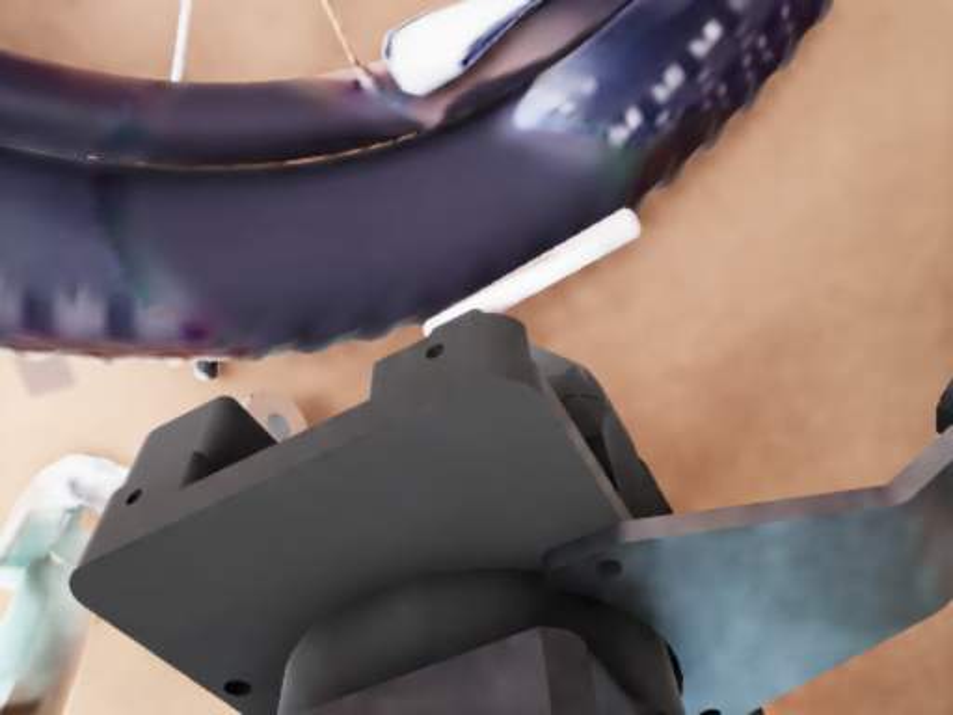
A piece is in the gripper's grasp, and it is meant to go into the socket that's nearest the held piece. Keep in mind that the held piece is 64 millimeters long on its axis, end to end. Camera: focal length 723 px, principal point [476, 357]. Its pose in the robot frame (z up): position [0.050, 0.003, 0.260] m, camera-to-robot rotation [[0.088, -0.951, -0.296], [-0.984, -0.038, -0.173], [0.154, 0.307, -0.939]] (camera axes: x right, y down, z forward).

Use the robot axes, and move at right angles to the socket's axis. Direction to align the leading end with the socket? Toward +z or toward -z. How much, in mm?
-z, 2.6 mm

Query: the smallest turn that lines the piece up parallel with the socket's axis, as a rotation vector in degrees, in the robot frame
[2, 2, 1]

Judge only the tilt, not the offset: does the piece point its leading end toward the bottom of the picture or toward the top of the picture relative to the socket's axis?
Up

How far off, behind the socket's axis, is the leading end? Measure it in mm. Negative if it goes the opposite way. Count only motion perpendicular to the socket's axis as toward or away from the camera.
-3.0

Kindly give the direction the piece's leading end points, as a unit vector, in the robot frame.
[-0.60, 0.67, -0.45]

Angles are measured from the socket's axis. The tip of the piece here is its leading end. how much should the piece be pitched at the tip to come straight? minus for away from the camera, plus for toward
+3°

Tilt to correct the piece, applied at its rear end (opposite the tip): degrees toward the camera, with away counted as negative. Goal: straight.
-3°
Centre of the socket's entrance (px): [278, 426]
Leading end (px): [430, 334]
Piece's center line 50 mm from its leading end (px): [584, 248]
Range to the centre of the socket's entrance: 24.0 cm
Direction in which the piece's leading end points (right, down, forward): [-0.78, 0.40, 0.48]
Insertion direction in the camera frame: [-0.78, 0.44, 0.44]
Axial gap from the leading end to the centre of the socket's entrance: 65.7 mm
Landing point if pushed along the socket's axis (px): [272, 429]
